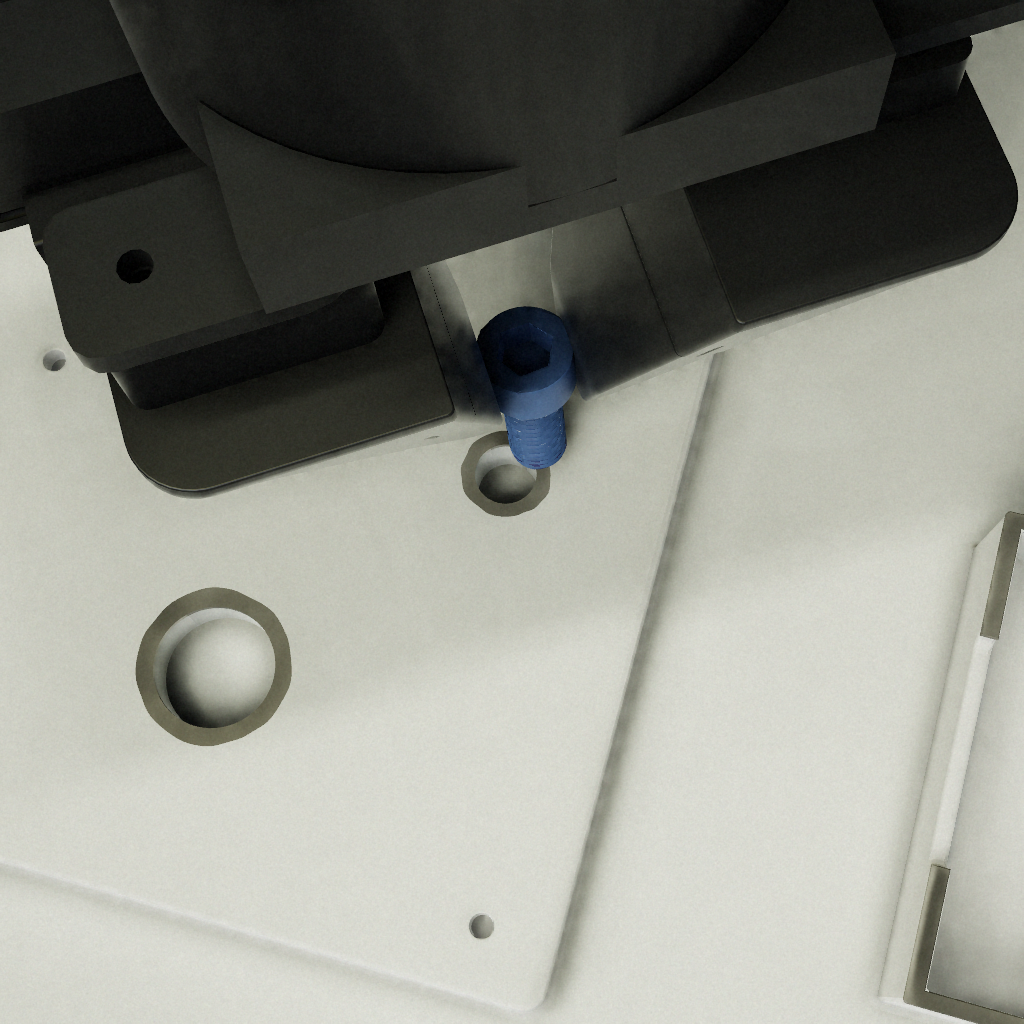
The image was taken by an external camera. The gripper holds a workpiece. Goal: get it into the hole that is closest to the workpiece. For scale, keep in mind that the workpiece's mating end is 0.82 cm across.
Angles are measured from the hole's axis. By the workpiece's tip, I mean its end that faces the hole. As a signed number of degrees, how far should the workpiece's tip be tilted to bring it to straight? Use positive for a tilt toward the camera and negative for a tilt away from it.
-8°
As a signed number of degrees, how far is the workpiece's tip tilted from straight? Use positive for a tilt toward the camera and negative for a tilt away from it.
+8°
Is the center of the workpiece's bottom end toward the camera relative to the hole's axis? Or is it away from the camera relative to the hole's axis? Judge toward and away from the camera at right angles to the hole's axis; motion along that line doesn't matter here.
away
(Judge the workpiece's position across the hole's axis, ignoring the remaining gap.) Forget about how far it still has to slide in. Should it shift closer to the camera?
Yes
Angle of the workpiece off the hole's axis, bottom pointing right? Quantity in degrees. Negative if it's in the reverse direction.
+2
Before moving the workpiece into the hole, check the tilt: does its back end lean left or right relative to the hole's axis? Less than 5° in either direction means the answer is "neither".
neither
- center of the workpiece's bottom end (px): (538, 443)
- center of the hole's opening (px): (505, 473)
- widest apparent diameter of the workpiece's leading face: 58 px
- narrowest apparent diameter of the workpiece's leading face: 51 px
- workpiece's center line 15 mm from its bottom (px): (531, 395)
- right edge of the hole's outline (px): (536, 470)
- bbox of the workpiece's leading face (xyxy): [509, 417, 566, 469]
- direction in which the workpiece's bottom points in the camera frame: [0.07, 0.39, 0.92]
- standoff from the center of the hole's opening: 1.0 mm
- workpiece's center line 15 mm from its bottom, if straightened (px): (536, 409)
